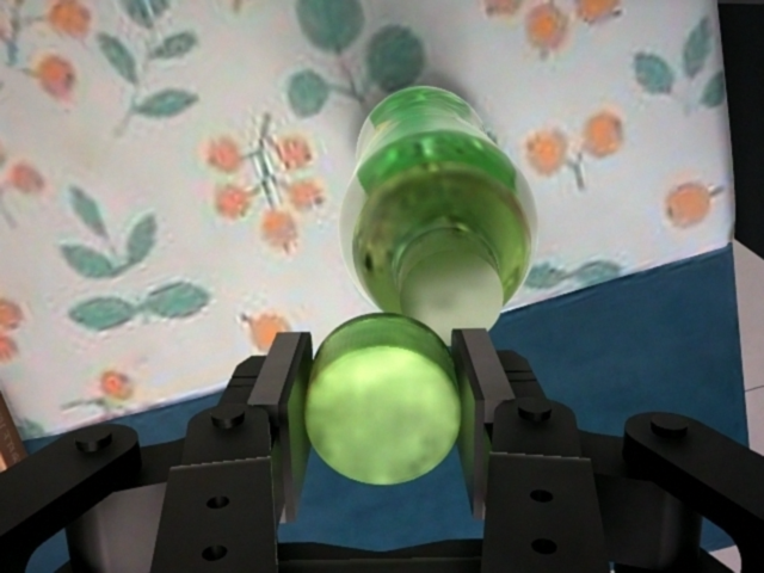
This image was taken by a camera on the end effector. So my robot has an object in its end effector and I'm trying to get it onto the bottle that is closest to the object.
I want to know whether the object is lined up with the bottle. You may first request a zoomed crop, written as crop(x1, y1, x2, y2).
crop(170, 180, 560, 570)
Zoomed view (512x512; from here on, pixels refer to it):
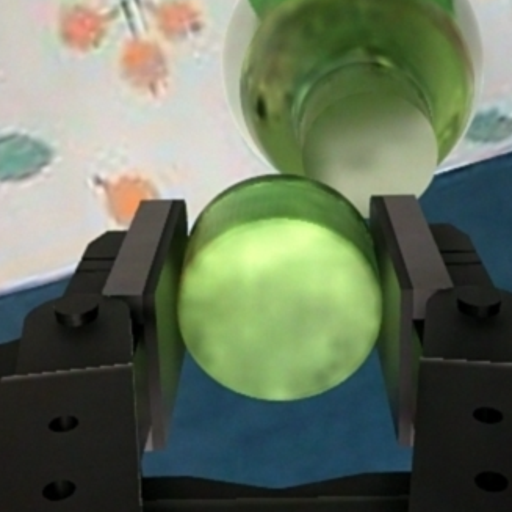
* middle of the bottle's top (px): (369, 156)
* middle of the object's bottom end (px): (280, 263)
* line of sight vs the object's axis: 25 degrees
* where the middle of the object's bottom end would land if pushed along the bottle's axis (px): (282, 184)
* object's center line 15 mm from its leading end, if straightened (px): (278, 312)
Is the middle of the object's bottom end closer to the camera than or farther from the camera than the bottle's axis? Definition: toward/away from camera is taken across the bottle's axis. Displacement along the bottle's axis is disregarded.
farther
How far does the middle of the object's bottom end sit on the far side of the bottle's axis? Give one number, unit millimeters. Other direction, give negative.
4.3
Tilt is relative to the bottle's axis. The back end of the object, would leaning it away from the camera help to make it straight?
Yes
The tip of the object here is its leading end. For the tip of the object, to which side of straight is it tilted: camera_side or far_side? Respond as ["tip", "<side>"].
["tip", "far_side"]
